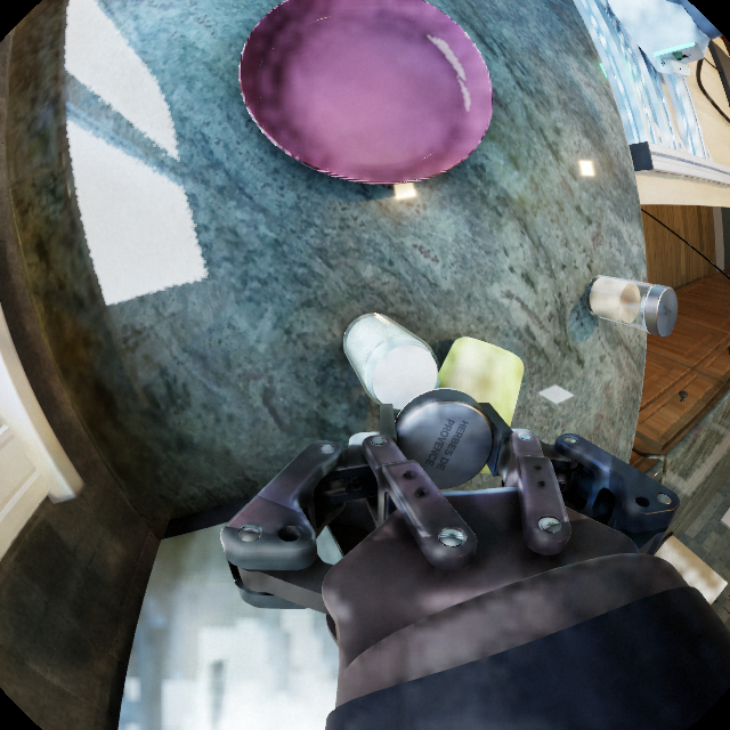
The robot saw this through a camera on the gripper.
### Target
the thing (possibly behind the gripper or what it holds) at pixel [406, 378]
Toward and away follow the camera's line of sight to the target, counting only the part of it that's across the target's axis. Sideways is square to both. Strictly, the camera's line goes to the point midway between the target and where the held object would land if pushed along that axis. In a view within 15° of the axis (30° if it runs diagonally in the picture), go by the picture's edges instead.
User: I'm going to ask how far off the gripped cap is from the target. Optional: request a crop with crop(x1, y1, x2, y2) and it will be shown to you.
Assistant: crop(350, 300, 550, 500)
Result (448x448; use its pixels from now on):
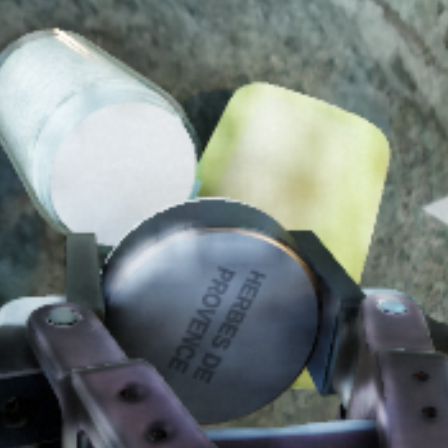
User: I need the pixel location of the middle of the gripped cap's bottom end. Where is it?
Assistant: [202, 299]
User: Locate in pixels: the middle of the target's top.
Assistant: [126, 177]
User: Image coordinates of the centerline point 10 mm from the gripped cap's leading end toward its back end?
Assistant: [209, 322]
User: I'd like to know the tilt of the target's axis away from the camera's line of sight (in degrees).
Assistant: 27.9
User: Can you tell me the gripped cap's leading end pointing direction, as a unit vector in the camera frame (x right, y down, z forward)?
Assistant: [0.05, -0.27, 0.96]
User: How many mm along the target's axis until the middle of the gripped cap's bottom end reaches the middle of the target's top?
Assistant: 33.8 mm
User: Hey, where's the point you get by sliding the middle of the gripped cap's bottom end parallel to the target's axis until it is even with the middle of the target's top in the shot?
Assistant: [146, 233]
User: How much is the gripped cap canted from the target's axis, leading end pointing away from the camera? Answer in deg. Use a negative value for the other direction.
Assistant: 11.8
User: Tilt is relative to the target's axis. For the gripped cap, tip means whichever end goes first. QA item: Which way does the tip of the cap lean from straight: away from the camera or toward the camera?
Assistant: The tip leans 11.8° away from the camera.
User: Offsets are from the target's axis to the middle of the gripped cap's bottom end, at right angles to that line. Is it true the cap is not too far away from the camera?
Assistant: No
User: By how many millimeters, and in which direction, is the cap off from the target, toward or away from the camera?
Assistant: 15.4 mm away from the camera
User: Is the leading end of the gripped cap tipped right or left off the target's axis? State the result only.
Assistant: Right
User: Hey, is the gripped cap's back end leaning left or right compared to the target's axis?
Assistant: Left
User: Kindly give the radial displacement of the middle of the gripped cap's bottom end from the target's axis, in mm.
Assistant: 16.3
